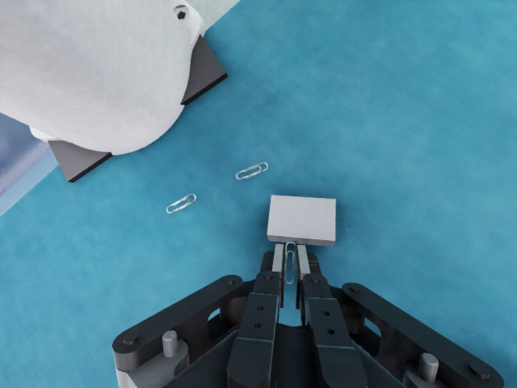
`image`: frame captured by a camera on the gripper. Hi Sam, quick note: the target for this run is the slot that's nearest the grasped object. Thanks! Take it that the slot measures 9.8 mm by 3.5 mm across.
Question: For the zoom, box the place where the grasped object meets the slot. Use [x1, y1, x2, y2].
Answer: [260, 210, 360, 310]
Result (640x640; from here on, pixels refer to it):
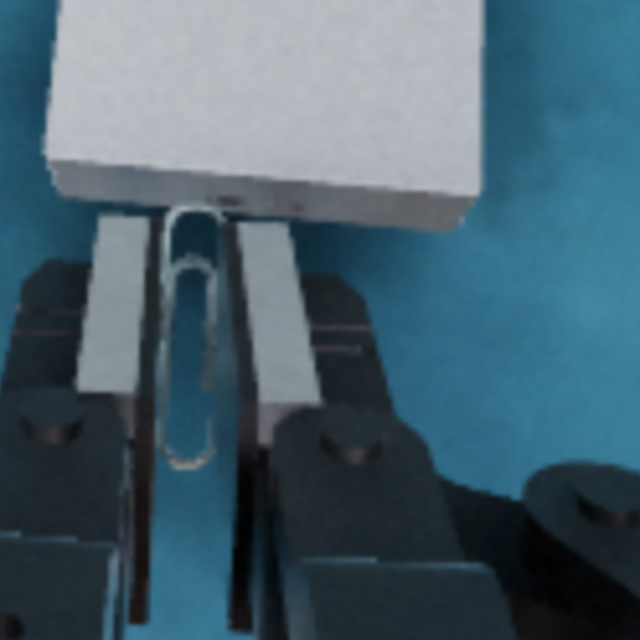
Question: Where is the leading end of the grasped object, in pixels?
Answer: (197, 201)
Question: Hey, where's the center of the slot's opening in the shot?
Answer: (255, 203)
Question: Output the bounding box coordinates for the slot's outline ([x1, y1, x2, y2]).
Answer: [211, 197, 300, 210]
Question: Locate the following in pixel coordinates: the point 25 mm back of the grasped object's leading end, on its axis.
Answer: (182, 439)
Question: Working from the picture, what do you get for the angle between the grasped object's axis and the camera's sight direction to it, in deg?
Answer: 80°
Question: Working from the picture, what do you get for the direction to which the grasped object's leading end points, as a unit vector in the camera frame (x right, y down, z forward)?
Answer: [0.11, -0.94, 0.33]
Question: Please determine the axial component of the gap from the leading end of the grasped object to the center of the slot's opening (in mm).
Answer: 1.4 mm
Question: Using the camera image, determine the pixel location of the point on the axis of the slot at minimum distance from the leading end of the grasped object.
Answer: (255, 216)
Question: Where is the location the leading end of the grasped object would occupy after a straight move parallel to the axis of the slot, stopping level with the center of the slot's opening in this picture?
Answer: (198, 188)
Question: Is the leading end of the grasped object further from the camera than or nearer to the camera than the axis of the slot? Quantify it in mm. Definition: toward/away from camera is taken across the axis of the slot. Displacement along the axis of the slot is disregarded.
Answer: Can't tell exactly from this view: somewhere between 7.0 mm nearer and 4.0 mm further. I'd look again from closer, or from another side.
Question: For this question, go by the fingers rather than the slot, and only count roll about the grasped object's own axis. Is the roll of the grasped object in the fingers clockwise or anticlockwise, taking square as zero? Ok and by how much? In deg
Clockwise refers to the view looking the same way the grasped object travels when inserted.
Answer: Hard to tell from this view: probably between 30° clockwise and 6° anticlockwise. A closer look or another angle would help.
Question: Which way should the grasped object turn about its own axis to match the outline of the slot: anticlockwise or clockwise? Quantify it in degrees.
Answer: Unclear from this view: probably between 23° clockwise and 13° anticlockwise. I'd look again from closer, or from another side.
